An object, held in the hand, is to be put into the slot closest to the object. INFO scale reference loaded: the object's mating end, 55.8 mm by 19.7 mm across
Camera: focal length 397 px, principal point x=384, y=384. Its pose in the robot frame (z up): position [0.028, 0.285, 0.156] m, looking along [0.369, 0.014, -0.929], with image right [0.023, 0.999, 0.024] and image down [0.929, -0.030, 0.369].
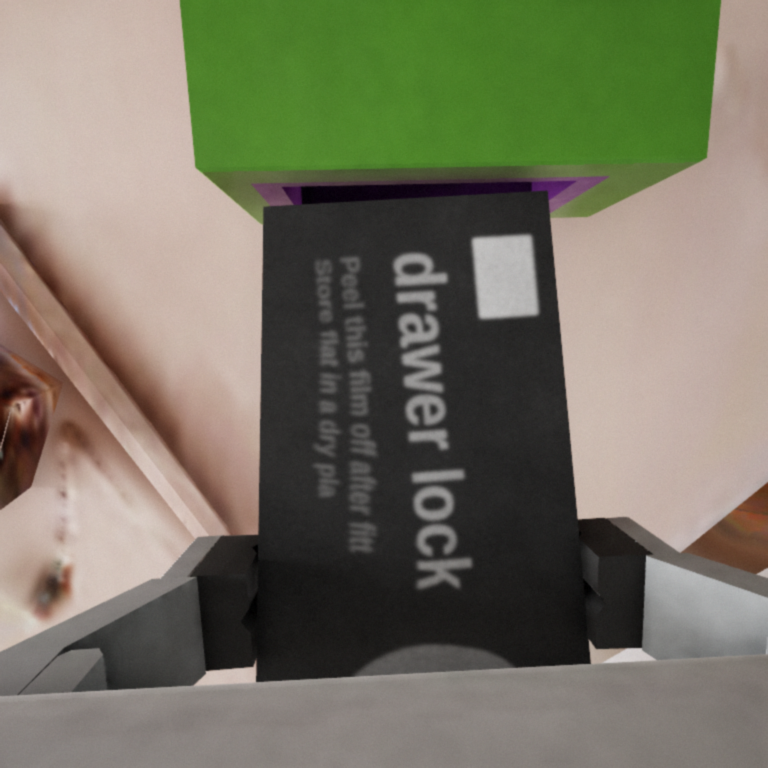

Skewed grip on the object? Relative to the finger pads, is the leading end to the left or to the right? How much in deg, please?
0°

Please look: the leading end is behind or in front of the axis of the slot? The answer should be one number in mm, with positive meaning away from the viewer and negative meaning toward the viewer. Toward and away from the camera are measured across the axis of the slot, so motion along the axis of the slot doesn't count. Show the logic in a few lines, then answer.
Leading end at x=403, y=217, slot at x=423, y=201
Gap along the axis ≈ 5.7 mm
Pushed straight in, it lands at x=402, y=189
Its miss has a component of 13.7 px toward the viewer
Scale that way ≈ 1.4 px/mm
Offset = 13.7 / 1.4 = 9.8 mm
Answer: -9.8

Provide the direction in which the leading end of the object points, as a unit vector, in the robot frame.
[-0.92, -0.01, -0.39]

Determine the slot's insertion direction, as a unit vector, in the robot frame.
[-0.97, 0.00, -0.22]

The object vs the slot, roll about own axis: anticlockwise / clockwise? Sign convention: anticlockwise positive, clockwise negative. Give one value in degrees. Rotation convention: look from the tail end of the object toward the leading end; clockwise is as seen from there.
0

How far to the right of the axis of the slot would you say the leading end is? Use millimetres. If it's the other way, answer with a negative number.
-4.5

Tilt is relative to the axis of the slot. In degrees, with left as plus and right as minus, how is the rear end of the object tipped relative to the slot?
-2°

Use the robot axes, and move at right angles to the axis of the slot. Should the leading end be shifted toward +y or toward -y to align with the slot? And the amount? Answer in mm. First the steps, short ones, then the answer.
Move to the right ≈ 4.5 mm, along [-0.02, 1.00, 0.09]
Move away from the viewer ≈ 9.8 mm, along [0.22, 0.10, -0.97]
y: 4.5 × 1.0 + 9.8 × 0.1 = 5.5 mm
Answer: +y, 5.5 mm

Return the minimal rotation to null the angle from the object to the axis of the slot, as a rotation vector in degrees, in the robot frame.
[0, 10, -1]

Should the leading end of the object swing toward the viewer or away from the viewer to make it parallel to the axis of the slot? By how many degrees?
toward, 10°

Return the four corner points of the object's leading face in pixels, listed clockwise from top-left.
x=263, y=199, x=548, y=190, x=511, y=232, x=286, y=239

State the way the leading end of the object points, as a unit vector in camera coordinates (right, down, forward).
[-0.04, -1.00, 0.02]

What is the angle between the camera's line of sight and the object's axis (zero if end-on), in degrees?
66°

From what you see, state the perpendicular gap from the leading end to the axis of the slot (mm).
10.8 mm
